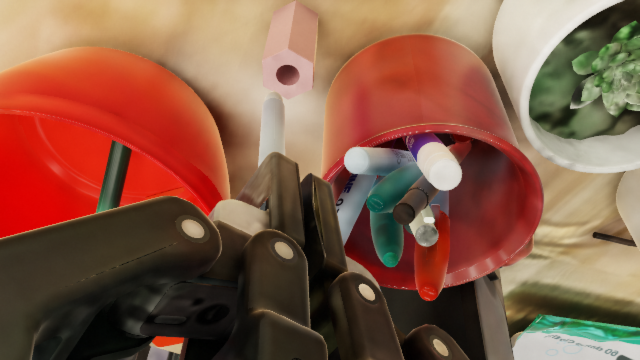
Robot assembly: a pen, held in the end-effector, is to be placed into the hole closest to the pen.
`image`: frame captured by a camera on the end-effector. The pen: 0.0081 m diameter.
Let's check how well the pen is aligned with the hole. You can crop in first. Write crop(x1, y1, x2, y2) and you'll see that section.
crop(210, 40, 320, 150)
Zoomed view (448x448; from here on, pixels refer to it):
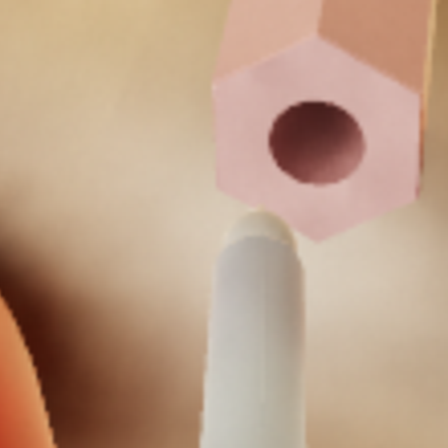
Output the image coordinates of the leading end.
(260, 207)
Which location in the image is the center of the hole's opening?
(317, 143)
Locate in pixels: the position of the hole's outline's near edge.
(324, 101)
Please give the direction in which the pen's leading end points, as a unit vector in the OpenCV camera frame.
[-0.06, -0.57, 0.82]
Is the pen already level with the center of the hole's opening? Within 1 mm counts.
no
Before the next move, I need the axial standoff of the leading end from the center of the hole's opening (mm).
9.1
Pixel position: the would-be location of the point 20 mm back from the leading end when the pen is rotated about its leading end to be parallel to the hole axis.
(237, 331)
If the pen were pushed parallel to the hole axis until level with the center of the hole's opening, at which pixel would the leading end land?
(270, 156)
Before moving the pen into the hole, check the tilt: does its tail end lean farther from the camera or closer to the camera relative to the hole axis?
closer
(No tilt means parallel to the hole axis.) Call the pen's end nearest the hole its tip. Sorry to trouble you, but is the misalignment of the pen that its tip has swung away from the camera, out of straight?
Yes
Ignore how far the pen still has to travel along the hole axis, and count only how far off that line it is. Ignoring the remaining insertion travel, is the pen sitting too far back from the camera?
Yes.
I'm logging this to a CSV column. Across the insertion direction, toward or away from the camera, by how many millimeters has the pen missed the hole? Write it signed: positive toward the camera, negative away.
-2.4
